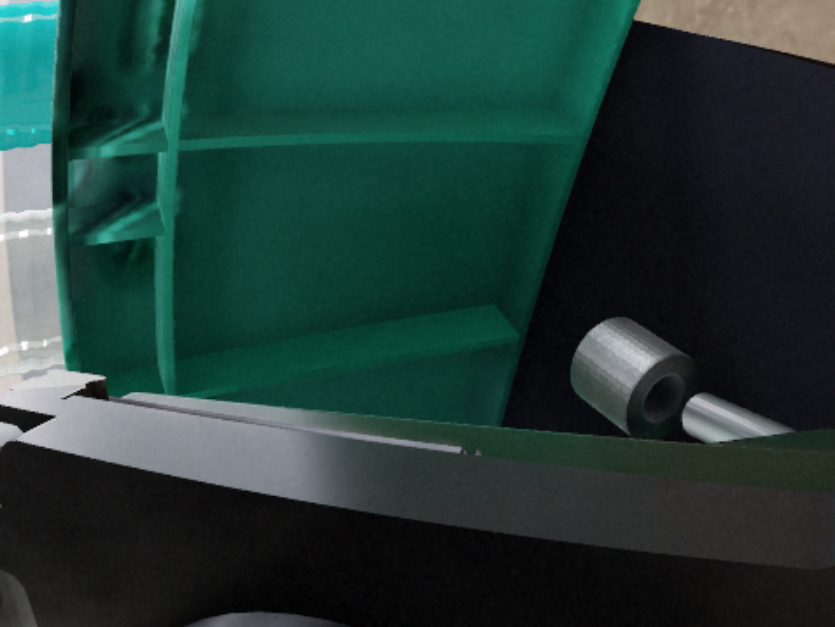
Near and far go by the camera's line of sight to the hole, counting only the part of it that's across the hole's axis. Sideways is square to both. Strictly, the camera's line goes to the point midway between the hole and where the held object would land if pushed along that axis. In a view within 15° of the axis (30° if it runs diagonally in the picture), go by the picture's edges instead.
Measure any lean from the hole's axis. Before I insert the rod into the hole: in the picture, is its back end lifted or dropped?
Lifted
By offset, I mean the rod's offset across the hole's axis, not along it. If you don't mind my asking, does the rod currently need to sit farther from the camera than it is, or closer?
closer
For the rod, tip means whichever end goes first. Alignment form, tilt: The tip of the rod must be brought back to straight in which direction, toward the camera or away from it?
The tip must be brought back 12° toward the camera.
